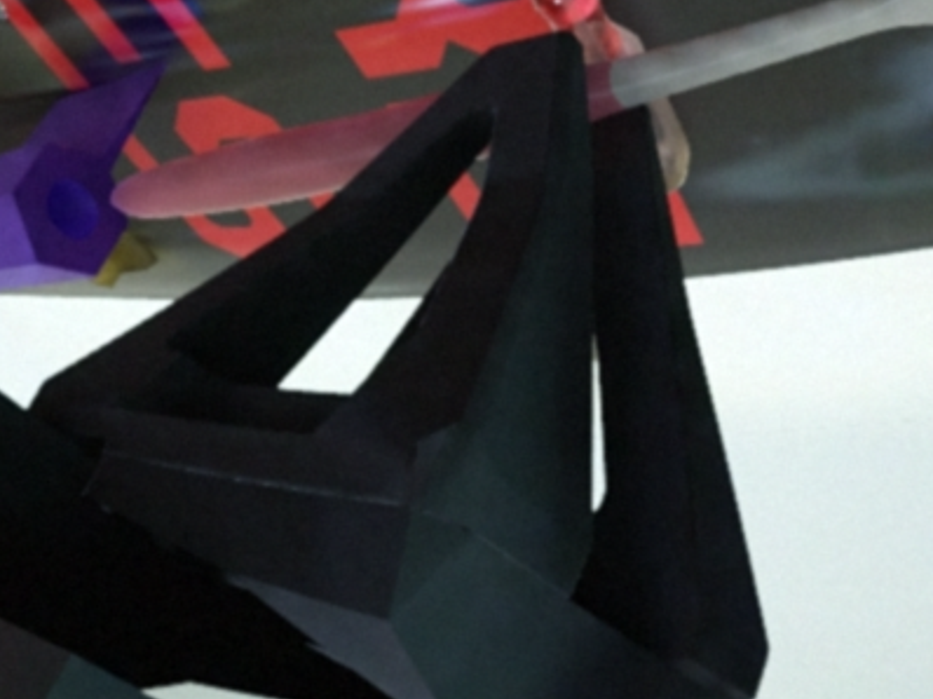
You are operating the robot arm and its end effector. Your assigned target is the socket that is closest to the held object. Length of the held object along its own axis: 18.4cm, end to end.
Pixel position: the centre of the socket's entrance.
(72, 209)

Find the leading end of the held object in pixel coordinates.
(116, 201)

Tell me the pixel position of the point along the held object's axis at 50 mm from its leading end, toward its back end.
(296, 162)

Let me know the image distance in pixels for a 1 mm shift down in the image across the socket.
5.1

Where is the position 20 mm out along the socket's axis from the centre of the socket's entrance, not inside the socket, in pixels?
(135, 195)

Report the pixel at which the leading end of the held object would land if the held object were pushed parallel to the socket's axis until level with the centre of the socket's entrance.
(90, 206)

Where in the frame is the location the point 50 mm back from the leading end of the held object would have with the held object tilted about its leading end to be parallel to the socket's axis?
(303, 157)

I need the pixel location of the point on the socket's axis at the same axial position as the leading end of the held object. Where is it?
(98, 203)

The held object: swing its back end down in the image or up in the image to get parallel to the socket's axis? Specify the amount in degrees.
Up, 1°

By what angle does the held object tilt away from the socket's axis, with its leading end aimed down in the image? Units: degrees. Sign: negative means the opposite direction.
-1

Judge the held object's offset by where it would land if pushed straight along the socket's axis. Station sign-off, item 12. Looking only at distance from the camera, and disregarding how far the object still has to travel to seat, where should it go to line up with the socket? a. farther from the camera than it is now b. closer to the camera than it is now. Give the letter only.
b

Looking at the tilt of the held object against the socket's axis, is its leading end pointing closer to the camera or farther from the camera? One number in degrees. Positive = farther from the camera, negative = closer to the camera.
2

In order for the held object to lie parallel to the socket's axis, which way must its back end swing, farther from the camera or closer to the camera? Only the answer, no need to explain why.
Farther
